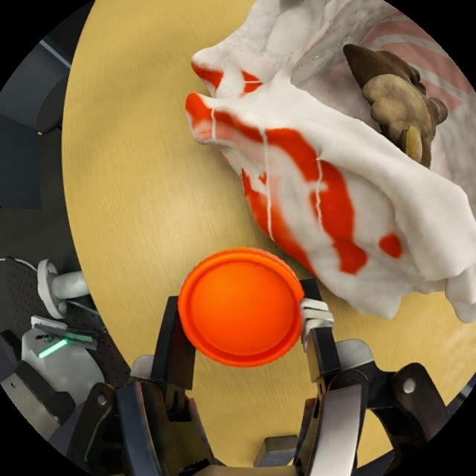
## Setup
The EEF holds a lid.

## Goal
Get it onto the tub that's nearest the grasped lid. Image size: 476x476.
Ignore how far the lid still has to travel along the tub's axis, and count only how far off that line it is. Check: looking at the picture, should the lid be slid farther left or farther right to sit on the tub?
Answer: Farther left
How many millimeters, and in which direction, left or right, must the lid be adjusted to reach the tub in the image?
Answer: 11.9 mm, left
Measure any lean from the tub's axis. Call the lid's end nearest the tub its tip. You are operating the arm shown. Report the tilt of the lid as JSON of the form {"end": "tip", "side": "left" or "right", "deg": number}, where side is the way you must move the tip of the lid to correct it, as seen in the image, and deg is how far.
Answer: {"end": "tip", "side": "left", "deg": 7}
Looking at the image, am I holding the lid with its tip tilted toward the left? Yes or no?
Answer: No
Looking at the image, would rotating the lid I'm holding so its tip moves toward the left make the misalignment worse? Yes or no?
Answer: No
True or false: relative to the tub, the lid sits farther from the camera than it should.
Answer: False
